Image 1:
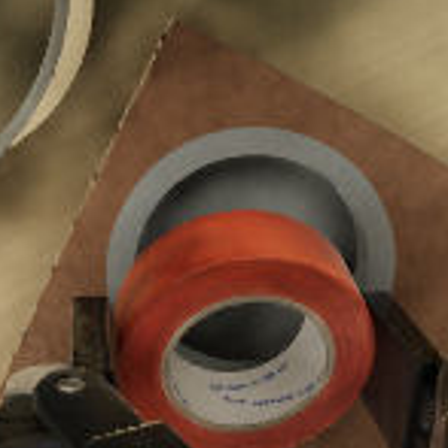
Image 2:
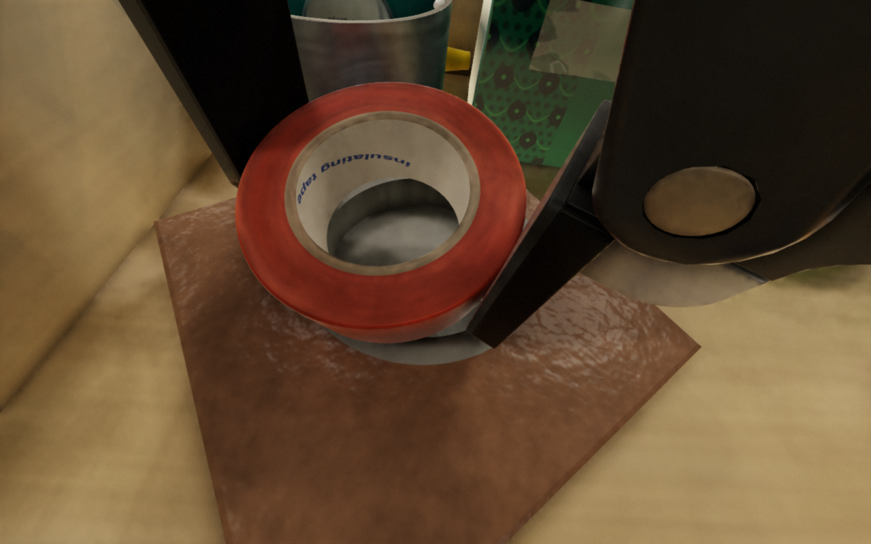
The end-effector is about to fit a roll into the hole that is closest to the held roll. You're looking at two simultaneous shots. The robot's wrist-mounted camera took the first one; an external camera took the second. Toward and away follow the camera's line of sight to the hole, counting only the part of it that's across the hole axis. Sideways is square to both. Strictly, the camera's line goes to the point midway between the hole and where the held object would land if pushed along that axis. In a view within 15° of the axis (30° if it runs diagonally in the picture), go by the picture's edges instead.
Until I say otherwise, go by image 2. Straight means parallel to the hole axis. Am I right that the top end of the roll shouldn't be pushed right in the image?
No
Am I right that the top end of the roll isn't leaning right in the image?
Yes
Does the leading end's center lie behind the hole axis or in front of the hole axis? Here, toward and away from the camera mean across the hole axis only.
in front
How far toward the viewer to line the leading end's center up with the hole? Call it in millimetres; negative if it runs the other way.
-3.5
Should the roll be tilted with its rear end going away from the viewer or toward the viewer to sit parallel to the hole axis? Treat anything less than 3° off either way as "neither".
away
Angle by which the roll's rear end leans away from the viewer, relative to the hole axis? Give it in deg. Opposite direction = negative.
-14
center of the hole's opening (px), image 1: x=253, y=273
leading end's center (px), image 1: x=235, y=315
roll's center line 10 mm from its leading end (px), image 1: x=242, y=342
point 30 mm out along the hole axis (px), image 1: x=273, y=322
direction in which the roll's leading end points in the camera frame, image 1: [-0.02, -0.61, 0.79]
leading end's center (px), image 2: x=394, y=232
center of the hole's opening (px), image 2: x=424, y=243
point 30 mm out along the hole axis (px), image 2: x=434, y=145
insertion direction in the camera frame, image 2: [-0.09, 0.55, 0.83]
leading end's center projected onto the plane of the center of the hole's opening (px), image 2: x=394, y=252
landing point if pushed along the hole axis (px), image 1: x=231, y=302
